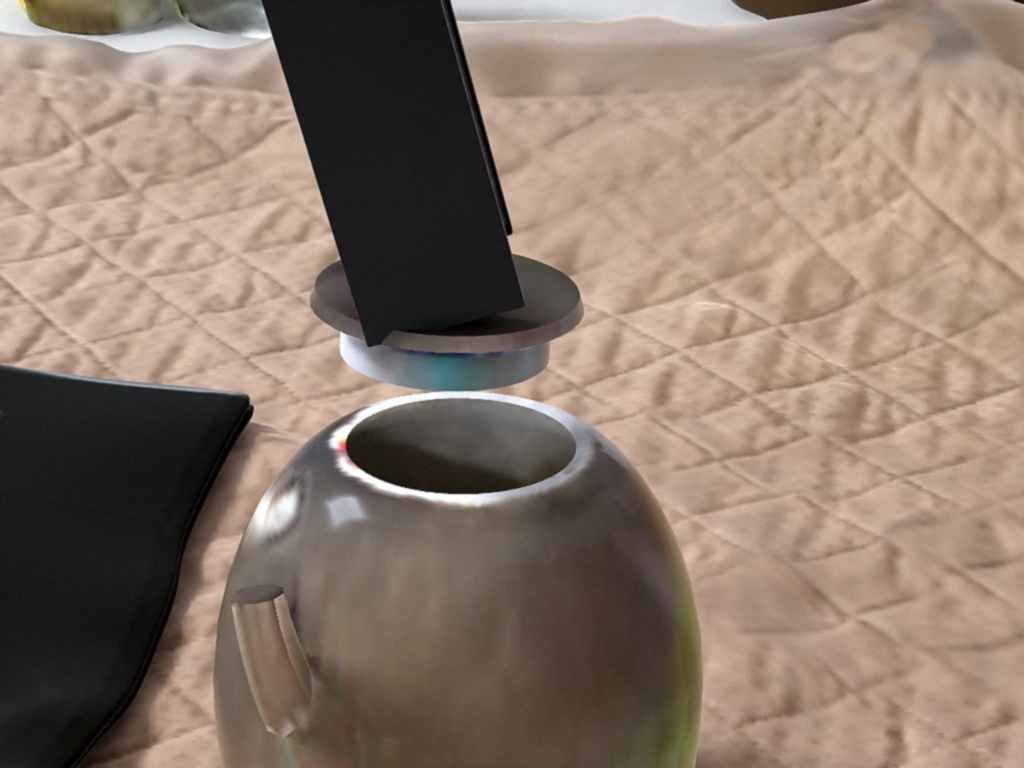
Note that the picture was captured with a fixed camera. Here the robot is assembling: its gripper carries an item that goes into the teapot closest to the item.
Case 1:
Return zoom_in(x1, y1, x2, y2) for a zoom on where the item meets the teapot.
zoom_in(180, 190, 710, 720)
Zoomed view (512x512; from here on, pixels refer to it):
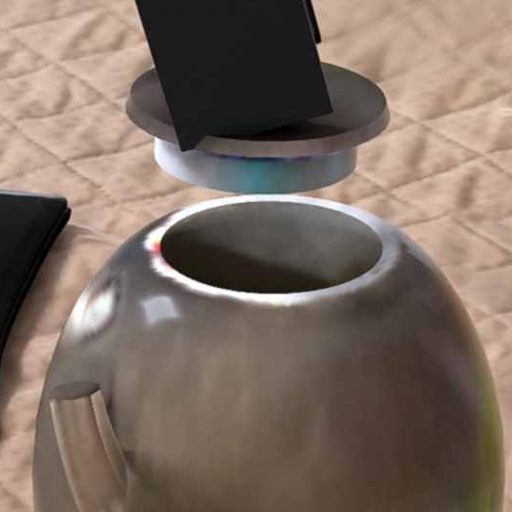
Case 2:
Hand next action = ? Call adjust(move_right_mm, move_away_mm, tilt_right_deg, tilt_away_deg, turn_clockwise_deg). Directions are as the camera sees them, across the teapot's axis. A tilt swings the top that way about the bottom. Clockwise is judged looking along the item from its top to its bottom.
adjust(2.9, 3.0, -2, -2, 0)
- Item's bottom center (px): x=255, y=156
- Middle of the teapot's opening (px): x=271, y=245
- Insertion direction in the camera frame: [-0.02, 0.92, 0.40]
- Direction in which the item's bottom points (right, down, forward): [-0.05, 0.93, 0.37]
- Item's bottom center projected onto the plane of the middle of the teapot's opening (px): x=255, y=252
